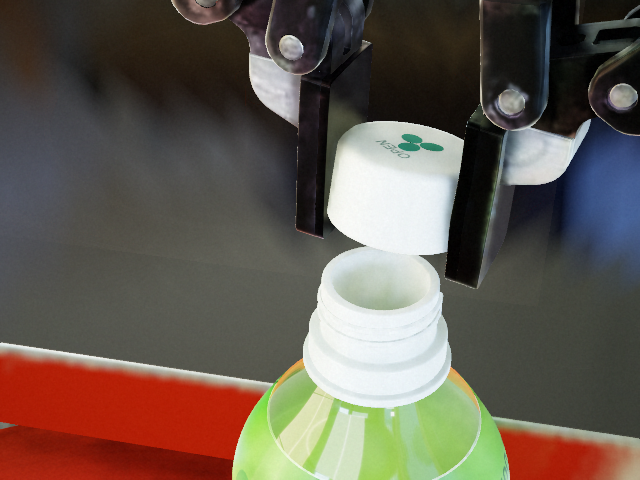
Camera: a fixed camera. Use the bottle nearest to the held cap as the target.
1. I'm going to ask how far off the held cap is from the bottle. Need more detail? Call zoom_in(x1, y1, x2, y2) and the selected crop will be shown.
zoom_in(240, 100, 550, 410)
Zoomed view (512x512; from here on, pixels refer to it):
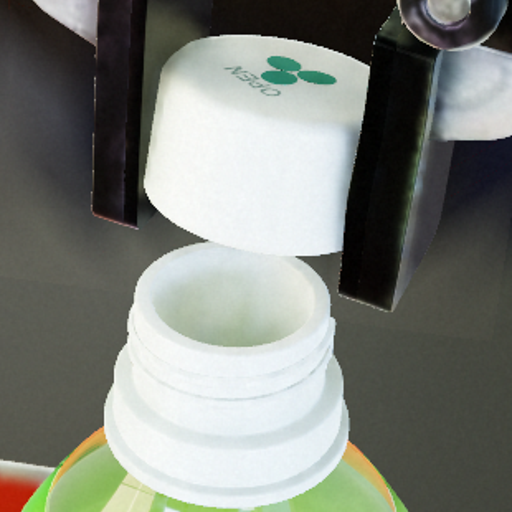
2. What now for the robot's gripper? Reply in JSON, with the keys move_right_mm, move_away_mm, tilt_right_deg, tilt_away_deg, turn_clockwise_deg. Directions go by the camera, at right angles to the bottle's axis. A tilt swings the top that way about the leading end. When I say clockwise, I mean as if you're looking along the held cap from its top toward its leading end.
{"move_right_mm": -2.8, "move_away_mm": -5.0, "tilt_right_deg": -7, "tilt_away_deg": -9, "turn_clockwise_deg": 0}
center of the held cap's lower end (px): (259, 204)
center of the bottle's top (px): (232, 295)
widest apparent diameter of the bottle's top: 196 px
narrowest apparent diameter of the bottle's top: 117 px
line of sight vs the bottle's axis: 53.3 degrees
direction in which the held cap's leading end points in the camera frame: [-0.14, 0.89, 0.44]
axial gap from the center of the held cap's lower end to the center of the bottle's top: 10.9 mm
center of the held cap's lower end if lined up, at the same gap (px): (236, 225)
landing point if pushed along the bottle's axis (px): (255, 273)
